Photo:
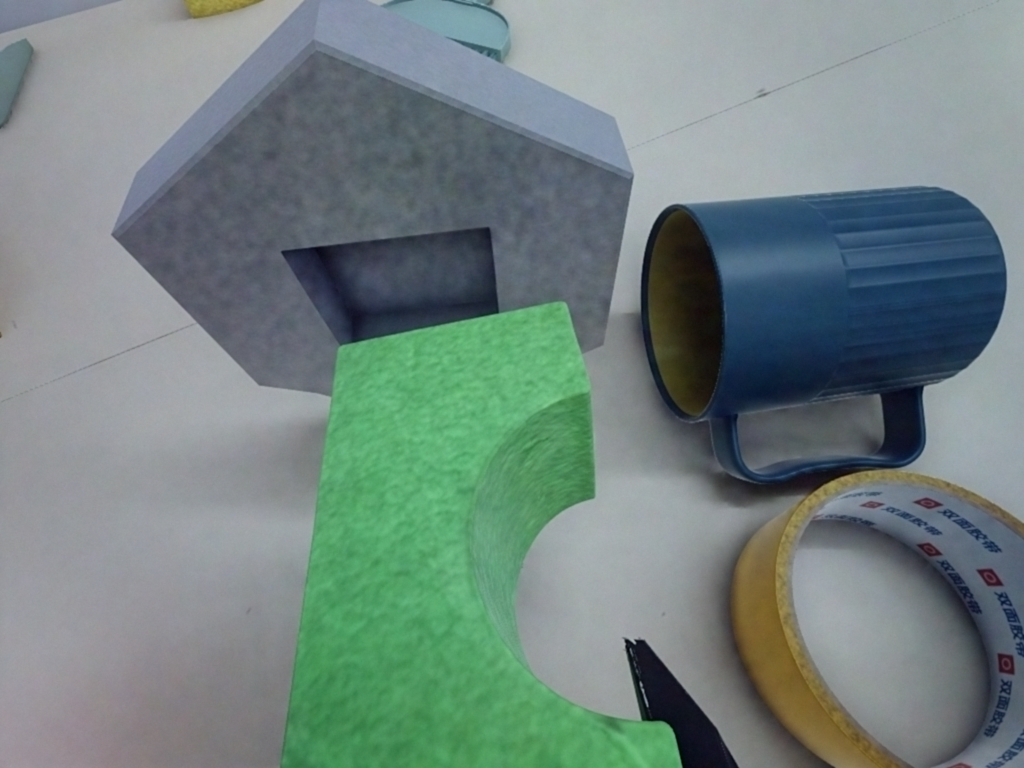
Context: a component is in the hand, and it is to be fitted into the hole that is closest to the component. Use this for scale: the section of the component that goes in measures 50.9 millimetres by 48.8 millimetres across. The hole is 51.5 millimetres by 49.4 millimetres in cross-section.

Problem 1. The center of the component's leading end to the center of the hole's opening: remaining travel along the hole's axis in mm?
31.6 mm
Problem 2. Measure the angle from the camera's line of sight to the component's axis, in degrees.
52
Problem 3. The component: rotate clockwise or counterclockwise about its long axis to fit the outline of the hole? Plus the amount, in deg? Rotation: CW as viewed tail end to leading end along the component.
6 deg clockwise
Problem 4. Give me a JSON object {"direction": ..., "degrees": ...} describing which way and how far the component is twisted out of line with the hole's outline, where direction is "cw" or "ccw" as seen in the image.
{"direction": "ccw", "degrees": 6}
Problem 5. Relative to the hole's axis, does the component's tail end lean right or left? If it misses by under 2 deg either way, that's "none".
none
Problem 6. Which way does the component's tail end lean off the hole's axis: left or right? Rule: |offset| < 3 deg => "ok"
ok
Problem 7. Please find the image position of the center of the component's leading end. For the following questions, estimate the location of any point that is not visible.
[475, 388]
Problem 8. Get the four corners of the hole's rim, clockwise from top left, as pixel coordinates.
[279, 250], [489, 226], [503, 341], [347, 360]
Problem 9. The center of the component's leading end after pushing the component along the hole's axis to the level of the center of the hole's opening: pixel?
[467, 292]
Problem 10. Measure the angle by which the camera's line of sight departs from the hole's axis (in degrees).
50
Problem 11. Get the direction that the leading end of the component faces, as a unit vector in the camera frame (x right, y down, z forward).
[-0.11, -0.78, 0.61]
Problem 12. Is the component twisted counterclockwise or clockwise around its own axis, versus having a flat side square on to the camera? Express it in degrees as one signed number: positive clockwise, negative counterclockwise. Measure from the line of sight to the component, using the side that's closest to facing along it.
-10
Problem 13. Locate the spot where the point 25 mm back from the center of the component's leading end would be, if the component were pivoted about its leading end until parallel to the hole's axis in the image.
[482, 483]
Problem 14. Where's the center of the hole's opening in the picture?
[408, 303]
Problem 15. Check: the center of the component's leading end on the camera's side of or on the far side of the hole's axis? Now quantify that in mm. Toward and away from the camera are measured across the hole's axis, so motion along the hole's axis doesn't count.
4.3 mm to the camera's side
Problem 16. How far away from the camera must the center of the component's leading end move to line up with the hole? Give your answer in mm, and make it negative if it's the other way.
4.3
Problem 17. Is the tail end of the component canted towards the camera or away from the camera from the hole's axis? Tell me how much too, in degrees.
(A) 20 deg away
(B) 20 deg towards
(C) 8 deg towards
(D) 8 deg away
C
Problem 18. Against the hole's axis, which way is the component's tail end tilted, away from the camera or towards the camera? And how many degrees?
8 deg towards
